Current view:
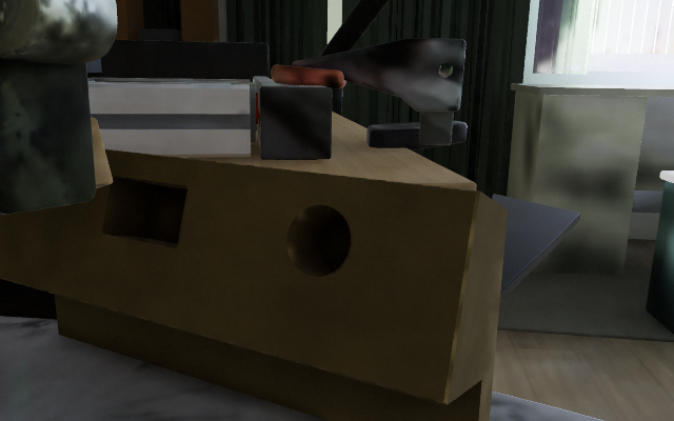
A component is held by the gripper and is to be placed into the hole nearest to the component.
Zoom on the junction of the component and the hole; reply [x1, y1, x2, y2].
[0, 50, 260, 310]
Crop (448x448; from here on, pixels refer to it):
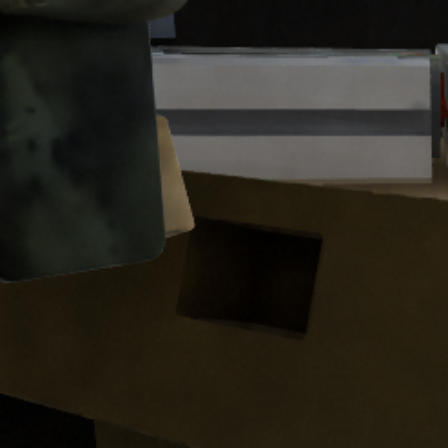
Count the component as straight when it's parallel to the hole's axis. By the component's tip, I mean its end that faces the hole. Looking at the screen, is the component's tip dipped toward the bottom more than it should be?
No
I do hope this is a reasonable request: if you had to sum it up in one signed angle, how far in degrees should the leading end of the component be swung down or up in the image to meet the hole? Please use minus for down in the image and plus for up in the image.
-14°
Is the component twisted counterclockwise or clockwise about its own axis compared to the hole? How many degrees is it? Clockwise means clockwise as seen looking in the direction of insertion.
Counterclockwise, 20°
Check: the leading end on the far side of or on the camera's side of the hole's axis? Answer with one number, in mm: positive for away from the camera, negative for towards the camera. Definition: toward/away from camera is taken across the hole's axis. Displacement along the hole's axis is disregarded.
2
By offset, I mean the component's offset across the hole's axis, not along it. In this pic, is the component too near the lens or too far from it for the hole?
Too far
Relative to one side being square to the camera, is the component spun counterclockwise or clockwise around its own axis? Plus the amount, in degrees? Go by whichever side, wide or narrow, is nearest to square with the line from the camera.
Counterclockwise, 11°
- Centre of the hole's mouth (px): (246, 275)
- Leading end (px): (117, 196)
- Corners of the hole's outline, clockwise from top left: (193, 215), (323, 233), (304, 341), (174, 315)
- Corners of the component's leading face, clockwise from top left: (44, 167), (168, 114), (198, 228), (72, 271)
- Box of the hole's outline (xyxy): [174, 215, 323, 341]
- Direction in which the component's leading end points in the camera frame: [0.44, -0.13, 0.89]
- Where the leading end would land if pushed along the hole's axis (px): (248, 224)
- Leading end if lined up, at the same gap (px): (114, 255)
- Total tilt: 14°
